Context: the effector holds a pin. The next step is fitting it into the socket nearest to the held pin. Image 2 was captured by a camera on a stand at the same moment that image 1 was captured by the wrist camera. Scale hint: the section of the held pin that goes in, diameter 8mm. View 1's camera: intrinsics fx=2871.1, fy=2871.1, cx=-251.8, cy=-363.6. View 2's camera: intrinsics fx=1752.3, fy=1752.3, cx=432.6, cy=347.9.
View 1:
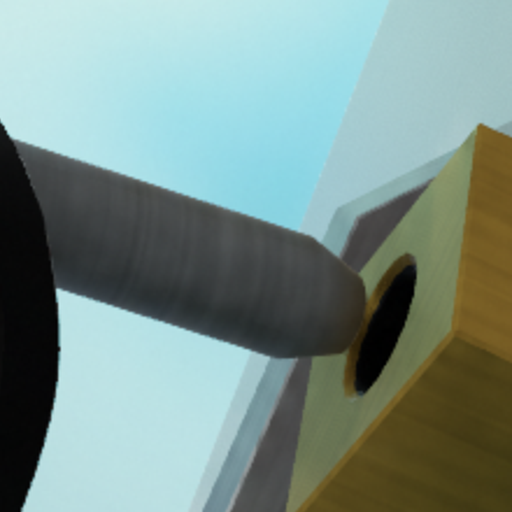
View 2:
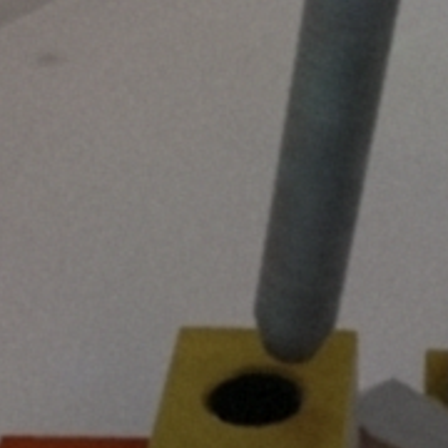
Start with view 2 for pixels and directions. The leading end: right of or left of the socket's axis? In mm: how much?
3.4 mm right
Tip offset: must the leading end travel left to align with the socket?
yes
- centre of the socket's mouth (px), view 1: (381, 327)
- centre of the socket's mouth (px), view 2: (256, 396)
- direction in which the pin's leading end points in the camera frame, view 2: [-0.19, 0.83, 0.53]
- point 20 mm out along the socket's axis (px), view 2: (242, 212)
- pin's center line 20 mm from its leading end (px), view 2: (322, 166)
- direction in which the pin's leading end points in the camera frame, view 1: [0.94, 0.33, 0.13]
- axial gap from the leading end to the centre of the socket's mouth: 3.2 mm
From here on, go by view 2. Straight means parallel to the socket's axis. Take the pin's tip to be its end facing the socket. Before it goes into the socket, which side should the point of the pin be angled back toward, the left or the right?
It should be angled back toward the right.
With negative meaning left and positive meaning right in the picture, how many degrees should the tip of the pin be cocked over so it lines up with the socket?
11°
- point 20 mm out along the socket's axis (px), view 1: (101, 193)
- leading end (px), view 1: (350, 315)
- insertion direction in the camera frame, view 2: [0.01, 0.83, 0.56]
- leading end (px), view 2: (289, 350)
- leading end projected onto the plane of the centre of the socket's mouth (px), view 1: (396, 337)
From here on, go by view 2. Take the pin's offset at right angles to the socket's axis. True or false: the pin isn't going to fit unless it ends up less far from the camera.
True
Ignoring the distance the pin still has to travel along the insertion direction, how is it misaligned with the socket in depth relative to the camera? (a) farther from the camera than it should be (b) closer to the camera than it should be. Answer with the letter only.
a
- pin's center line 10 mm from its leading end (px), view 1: (206, 268)
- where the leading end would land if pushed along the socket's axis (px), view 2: (290, 378)
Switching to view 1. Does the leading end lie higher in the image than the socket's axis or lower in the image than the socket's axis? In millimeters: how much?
0.1 mm lower
